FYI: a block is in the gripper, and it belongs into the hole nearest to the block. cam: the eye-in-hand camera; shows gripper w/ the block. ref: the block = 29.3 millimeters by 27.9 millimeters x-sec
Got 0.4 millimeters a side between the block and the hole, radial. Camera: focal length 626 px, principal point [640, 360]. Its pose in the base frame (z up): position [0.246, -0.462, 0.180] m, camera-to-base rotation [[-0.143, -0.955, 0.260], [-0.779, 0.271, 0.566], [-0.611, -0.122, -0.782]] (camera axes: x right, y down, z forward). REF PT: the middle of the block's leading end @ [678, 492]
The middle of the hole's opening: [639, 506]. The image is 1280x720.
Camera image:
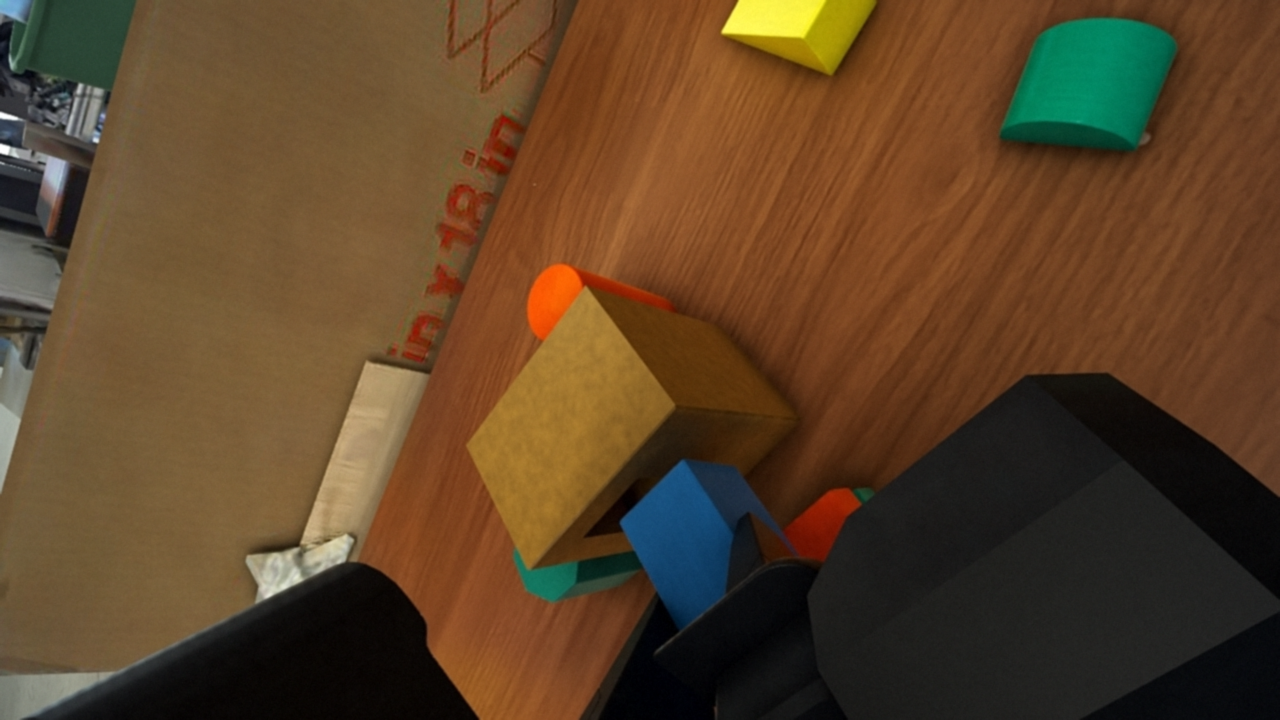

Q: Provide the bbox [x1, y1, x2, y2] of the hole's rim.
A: [582, 475, 693, 538]
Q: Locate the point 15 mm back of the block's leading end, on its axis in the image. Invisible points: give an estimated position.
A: [705, 534]
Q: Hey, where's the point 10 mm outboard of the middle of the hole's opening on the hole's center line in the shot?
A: [655, 531]
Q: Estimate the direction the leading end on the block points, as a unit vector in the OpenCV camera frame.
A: [-0.47, -0.68, 0.55]
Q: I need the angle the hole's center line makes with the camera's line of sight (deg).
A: 70.1
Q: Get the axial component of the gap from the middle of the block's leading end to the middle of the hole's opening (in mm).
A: 8.6
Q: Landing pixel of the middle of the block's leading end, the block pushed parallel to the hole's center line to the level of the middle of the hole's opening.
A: [662, 469]
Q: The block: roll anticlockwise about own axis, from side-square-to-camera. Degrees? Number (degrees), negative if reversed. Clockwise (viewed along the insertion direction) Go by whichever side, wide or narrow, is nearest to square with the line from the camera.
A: 26.9
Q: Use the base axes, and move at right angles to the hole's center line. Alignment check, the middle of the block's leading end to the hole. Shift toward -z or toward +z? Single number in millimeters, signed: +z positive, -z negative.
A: -6.1
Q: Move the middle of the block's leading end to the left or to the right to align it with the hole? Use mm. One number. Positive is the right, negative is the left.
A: -12.3
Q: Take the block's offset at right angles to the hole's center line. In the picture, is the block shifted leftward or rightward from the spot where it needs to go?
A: It's shifted rightward.
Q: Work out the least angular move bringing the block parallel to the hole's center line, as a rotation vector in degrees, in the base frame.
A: [2, -3, 0]
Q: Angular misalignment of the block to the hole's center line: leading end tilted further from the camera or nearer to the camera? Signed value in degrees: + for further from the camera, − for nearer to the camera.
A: 2.8
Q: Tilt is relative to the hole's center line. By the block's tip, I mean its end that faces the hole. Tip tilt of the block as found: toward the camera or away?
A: As found, the tip is tilted 2.8° away from the camera.
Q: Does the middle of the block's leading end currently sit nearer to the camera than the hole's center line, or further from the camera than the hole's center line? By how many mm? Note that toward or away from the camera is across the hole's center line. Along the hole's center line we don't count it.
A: 14.6 mm nearer
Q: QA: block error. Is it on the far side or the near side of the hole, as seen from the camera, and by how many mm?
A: Near side, 14.6 mm
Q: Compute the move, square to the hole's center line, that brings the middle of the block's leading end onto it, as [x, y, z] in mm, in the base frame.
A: [-9.1, 15.6, -6.1]
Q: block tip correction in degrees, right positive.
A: -2.0
